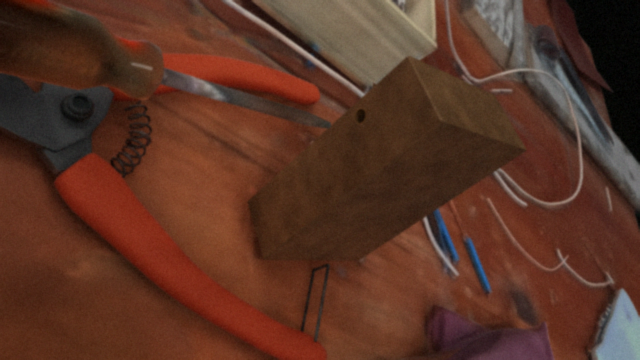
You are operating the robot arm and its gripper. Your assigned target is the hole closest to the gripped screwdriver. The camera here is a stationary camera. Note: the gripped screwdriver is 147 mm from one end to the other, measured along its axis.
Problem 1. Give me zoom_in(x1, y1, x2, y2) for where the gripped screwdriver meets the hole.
zoom_in(270, 70, 400, 200)
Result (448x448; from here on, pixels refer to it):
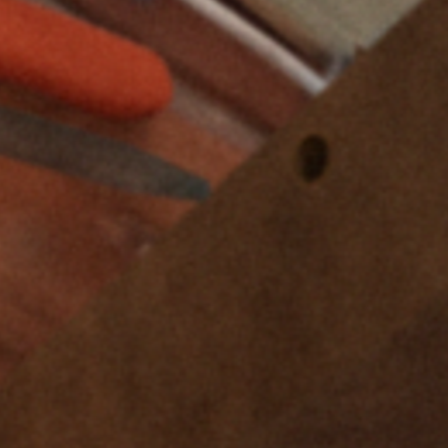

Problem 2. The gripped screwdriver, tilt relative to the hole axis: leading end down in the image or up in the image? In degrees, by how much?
down, 1.0°

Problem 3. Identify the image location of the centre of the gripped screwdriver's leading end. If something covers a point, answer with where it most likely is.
[201, 190]

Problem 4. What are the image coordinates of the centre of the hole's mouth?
[311, 158]

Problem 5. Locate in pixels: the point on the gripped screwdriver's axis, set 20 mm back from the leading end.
[54, 148]

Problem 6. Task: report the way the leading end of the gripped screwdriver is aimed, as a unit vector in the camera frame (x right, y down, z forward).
[0.69, 0.12, 0.71]

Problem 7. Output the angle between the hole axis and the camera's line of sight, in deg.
43.1°

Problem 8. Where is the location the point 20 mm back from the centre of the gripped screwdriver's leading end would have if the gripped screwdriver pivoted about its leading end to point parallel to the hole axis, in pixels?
[50, 150]

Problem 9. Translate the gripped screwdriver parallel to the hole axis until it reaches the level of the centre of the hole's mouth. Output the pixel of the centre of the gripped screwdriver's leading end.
[299, 215]
